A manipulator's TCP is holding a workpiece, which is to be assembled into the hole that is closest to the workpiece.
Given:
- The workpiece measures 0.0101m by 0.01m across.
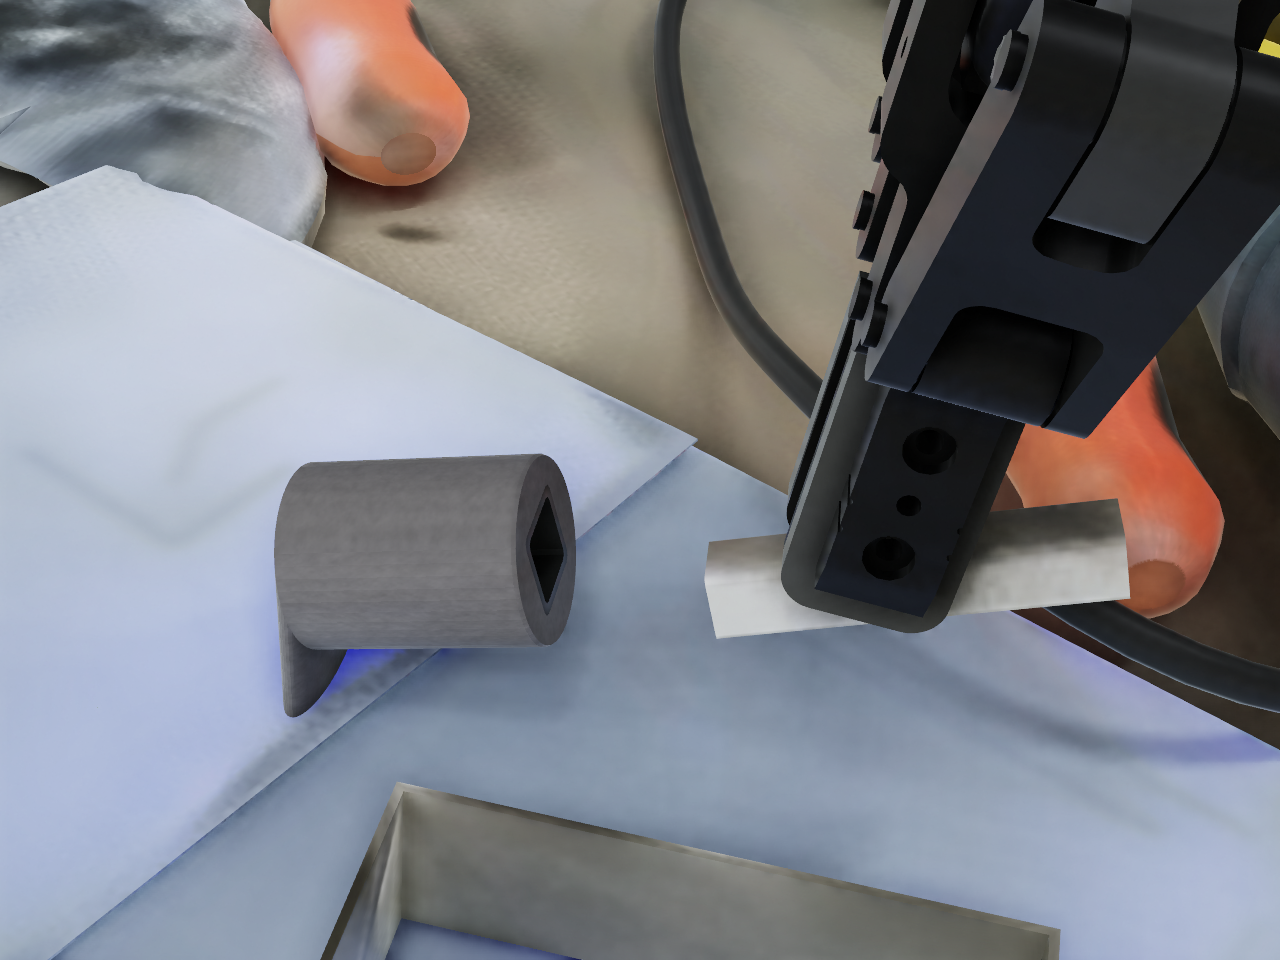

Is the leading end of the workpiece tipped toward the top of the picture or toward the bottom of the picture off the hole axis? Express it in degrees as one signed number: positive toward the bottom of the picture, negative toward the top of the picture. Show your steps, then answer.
Leading end at [713, 589]
50 mm back along its center line: [1090, 551]
If it were straight, that would be at [1092, 583]
The difference has a component of 31.6 px toward the top of the picture
At about 7.74 px/mm, that's 31.6 / 7.74 = 4.1 mm
Its back end leans asin(4.1 / 50) = 5° that way, so its leading end points toward the bottom of the picture
=> 5

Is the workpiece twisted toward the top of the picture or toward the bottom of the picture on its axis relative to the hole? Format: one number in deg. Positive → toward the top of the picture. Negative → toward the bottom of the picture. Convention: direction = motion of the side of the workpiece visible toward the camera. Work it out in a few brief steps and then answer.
Across its leading end, its midline runs from [706, 559] to [719, 620]
Matched to the hole, that would run from [706, 561] to [719, 617]
So it's rolled about 6° toward the top of the picture
=> 6

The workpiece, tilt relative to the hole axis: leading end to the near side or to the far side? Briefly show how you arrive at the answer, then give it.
If it were straight, the workpiece would be seen about 76° from end-on
It's seen about 81° from end-on
Its back end leans 81 - 76 = 5° to the far side, so its leading end points to the near side
=> Near side

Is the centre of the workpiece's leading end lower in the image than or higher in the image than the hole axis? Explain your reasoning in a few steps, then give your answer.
Leading end at [713, 589], hole at [547, 550]
Gap along the axis ≈ 25.2 mm
Pushed straight in, it lands at [536, 592]
Its miss has a component of 42.7 px toward the bottom of the picture
Scale that way ≈ 7.16 px/mm
Offset = 42.7 / 7.16 = 6.0 mm
=> Lower

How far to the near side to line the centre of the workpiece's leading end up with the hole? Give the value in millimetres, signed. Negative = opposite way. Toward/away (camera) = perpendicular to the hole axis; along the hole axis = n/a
-5.1

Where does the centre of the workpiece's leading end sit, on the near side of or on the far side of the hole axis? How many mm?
Near side, 5.1 mm

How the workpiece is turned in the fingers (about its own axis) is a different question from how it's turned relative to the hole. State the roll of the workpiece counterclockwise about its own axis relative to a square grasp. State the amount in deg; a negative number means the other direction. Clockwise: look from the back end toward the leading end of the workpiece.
1
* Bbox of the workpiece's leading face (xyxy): [704, 538, 721, 641]
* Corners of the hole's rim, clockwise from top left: [547, 493], [564, 554], [546, 606], [528, 544]
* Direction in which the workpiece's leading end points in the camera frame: [-0.98, 0.11, 0.18]
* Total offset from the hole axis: 7.8 mm
